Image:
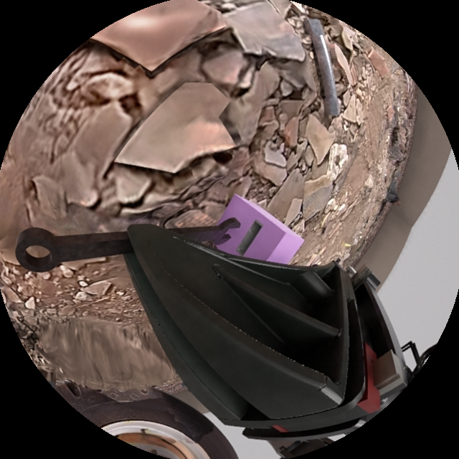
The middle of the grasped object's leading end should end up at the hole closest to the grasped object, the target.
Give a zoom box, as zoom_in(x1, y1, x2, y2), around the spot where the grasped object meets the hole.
zoom_in(160, 170, 280, 290)
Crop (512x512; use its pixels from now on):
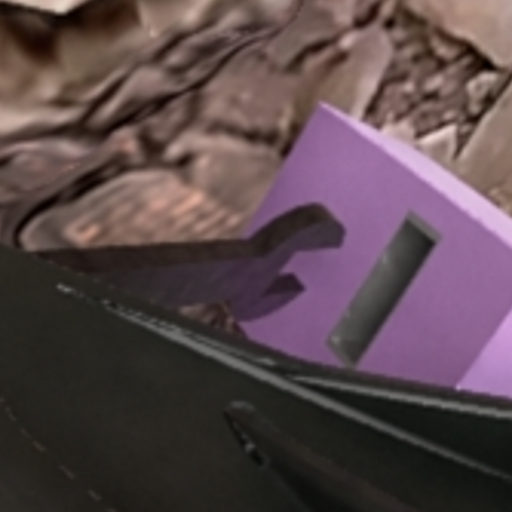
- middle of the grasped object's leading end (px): [316, 260]
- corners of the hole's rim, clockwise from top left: [406, 217], [436, 242], [355, 365], [330, 337]
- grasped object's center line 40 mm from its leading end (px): [145, 279]
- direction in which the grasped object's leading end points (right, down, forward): [0.56, -0.05, 0.83]
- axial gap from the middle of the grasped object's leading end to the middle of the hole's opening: 15 mm
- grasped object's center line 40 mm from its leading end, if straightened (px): [112, 204]
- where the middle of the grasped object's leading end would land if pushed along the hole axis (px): [372, 275]
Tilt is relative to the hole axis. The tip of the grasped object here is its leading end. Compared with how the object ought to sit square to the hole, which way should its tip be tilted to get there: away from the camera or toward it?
Toward it
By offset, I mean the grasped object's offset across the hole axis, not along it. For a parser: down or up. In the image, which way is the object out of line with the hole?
up
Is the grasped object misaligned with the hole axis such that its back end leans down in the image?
yes
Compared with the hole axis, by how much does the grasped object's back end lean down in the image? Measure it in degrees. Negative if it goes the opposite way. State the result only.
12
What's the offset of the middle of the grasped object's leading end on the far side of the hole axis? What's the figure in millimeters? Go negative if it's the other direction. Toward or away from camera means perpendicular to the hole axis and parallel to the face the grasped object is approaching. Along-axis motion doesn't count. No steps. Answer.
3
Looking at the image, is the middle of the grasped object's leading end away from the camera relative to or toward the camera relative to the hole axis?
away
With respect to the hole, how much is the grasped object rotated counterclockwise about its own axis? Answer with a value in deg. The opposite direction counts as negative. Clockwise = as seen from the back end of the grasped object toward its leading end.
-11
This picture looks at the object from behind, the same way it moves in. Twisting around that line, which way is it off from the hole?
Clockwise.
